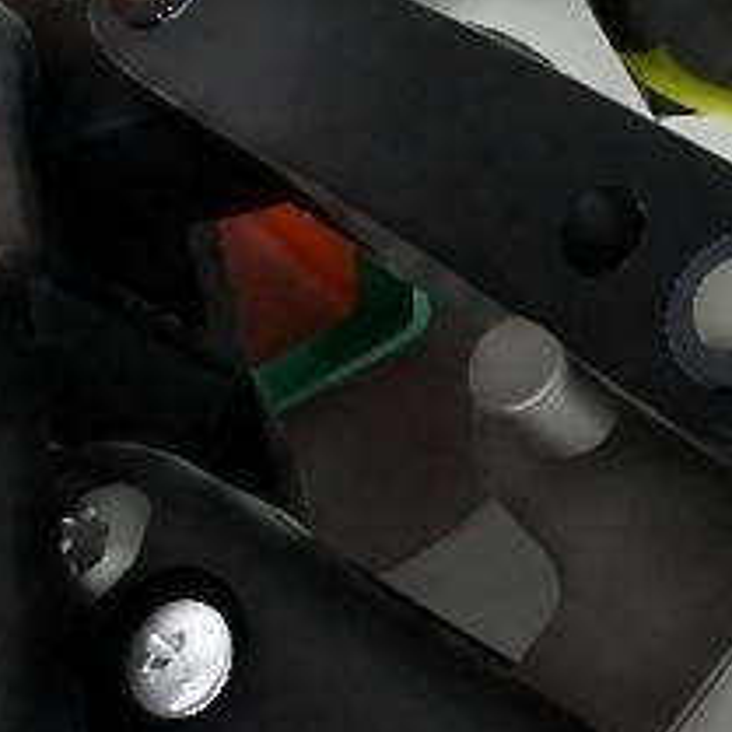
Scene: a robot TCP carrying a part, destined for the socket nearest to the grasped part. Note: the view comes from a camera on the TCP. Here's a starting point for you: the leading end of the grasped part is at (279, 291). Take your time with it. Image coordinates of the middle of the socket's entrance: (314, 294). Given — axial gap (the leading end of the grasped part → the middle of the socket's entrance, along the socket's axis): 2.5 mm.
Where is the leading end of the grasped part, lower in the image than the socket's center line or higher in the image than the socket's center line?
lower

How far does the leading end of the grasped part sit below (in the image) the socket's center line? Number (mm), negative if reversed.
2.1

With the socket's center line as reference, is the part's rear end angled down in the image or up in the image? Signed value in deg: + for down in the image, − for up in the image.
-1

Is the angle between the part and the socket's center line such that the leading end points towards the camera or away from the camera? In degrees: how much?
towards, 4°

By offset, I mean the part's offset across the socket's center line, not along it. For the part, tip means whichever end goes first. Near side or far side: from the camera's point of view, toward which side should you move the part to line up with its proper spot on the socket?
Near side
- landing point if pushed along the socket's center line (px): (291, 300)
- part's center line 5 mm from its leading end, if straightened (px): (255, 272)
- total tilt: 4°
